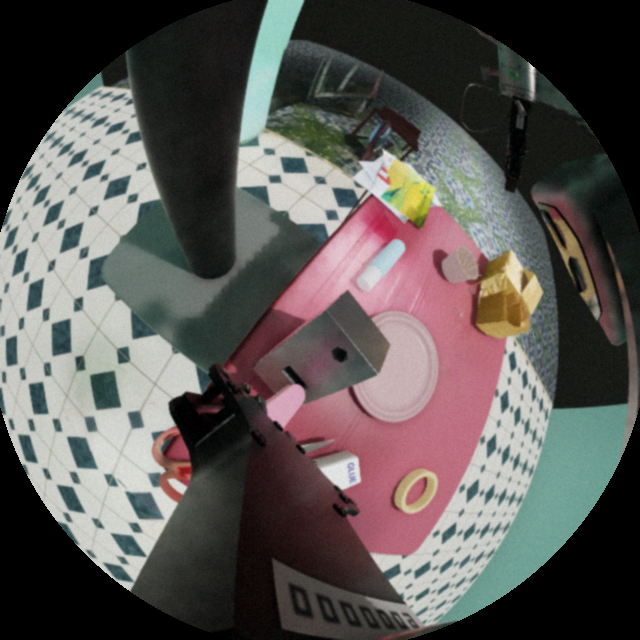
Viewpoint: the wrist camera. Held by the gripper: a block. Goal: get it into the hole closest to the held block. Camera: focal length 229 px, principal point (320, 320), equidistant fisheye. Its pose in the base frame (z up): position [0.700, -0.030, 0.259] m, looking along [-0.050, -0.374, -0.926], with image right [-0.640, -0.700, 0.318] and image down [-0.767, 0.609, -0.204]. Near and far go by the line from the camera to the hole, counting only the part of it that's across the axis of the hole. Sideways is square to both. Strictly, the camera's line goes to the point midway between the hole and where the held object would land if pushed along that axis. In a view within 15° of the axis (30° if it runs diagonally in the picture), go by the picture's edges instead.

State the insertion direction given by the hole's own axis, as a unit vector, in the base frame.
[0.00, -0.86, -0.50]

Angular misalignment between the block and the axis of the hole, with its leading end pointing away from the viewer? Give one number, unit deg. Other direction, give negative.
1

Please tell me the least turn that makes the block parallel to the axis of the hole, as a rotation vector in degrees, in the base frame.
[1, -2, 4]

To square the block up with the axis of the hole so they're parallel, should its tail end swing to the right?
Yes

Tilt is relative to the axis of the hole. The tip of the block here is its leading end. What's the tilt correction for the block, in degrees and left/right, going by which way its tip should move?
5° left

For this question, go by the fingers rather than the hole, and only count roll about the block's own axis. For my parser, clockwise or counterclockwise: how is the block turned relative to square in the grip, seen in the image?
clockwise

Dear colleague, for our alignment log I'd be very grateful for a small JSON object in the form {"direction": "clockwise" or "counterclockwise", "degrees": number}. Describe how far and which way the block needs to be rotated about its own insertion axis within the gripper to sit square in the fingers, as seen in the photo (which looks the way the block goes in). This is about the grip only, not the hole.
{"direction": "counterclockwise", "degrees": 10}

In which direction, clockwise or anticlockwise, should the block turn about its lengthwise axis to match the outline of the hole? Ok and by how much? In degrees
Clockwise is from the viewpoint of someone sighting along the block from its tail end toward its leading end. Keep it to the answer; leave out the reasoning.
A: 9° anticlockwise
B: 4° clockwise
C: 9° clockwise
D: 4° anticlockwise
A

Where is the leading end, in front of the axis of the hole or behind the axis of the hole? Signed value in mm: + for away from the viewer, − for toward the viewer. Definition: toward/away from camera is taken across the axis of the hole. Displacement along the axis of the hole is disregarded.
0.7

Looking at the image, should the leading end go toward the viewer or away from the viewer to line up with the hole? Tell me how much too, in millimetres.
Toward, 0.7 mm

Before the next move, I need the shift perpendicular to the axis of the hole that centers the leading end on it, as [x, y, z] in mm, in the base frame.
[8.2, 0.7, -1.2]

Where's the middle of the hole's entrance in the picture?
(294, 379)

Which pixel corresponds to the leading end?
(299, 389)

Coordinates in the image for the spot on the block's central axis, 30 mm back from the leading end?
(276, 411)

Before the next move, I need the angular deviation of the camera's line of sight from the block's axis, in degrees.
53°

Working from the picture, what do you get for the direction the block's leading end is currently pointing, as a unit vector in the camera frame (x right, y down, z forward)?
[0.50, -0.36, 0.78]

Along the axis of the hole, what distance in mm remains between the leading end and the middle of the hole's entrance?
4.2 mm

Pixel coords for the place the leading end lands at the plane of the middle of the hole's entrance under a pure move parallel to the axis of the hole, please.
(302, 385)

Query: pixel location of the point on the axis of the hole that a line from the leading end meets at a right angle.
(292, 382)

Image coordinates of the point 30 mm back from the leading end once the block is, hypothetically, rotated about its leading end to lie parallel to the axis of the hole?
(279, 414)
